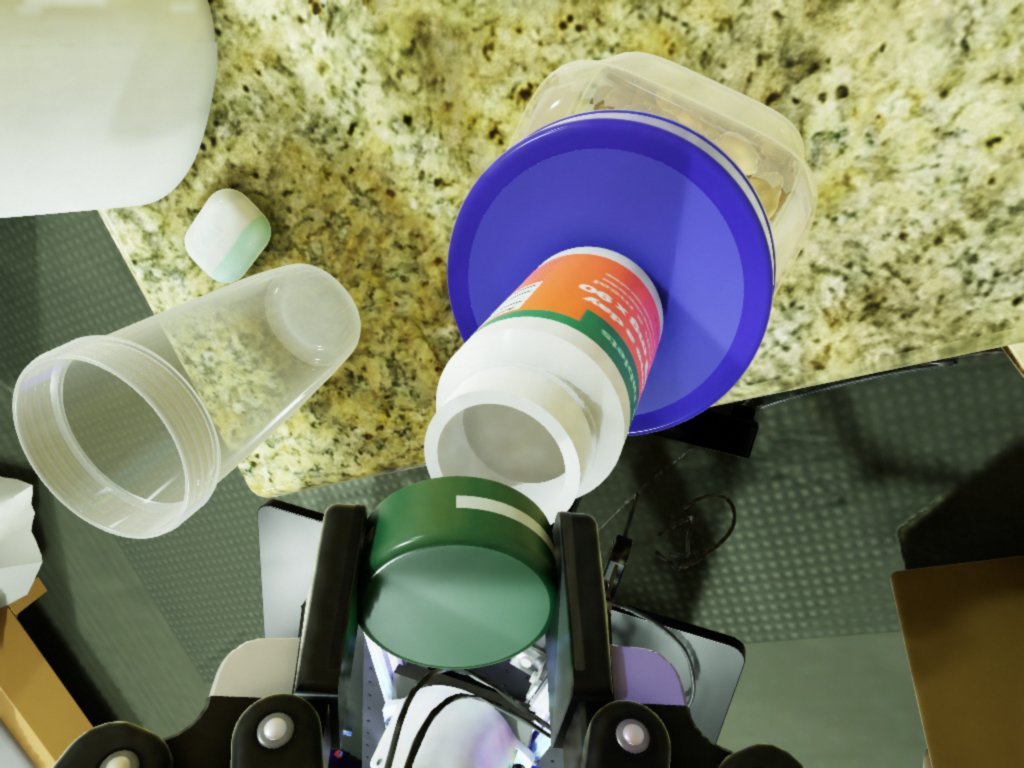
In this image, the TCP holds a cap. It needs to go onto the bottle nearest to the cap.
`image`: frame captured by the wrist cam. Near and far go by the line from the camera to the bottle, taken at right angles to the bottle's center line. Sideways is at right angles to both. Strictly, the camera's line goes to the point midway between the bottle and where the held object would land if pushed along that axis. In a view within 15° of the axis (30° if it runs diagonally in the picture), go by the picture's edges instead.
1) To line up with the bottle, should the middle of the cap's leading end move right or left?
Left
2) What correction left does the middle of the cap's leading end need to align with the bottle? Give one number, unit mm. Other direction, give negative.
2
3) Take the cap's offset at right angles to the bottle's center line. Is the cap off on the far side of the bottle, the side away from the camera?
Yes
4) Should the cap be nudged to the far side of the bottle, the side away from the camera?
No
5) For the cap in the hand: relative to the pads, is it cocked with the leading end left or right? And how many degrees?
0°
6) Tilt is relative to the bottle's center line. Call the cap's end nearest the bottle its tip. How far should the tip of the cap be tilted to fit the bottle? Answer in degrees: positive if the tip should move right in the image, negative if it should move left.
+22°
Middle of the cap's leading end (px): [457, 548]
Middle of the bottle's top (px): [499, 464]
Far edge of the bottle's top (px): [467, 518]
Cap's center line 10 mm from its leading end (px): [457, 587]
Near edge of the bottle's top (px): [536, 403]
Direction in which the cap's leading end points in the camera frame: [-0.05, -0.57, 0.82]
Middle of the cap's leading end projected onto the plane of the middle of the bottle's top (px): [501, 475]
